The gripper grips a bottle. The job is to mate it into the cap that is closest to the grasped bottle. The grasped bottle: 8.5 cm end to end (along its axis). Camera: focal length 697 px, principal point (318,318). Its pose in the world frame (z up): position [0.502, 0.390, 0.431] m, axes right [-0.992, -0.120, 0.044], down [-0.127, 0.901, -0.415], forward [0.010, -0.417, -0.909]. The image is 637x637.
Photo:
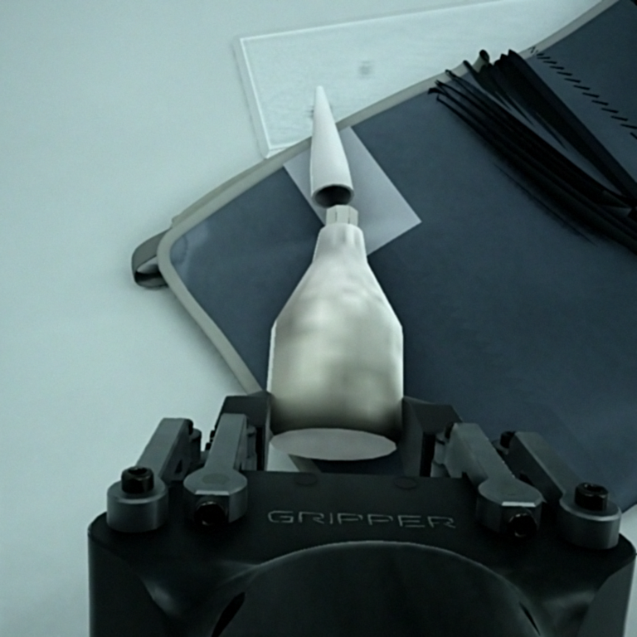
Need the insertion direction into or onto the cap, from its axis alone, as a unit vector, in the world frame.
[0.22, -0.98, 0.00]
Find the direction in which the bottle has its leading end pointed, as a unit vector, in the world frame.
[0.07, -1.00, 0.00]
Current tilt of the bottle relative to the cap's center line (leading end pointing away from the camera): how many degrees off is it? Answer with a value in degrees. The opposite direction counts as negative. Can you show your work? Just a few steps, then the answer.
If it were straight, the bottle would be seen about 58° from end-on
It's seen about 57° from end-on
Its back end leans 58 - 57 = 1° closer to the camera, so its leading end points farther from the camera
=> 1
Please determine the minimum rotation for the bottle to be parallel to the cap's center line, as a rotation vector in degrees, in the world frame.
[0, 0, 8]
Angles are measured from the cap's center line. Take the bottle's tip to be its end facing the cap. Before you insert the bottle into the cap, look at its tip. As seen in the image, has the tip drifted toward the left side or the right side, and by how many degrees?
The right side, 8 degrees
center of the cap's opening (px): (332,196)
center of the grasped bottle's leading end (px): (341,213)
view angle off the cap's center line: 56°
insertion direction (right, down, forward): [-0.10, -0.91, 0.41]
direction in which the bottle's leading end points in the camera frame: [0.05, -0.91, 0.41]
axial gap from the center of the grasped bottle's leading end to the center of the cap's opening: 7.4 mm
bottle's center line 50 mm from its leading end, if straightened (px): (358,341)
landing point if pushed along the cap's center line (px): (339,196)
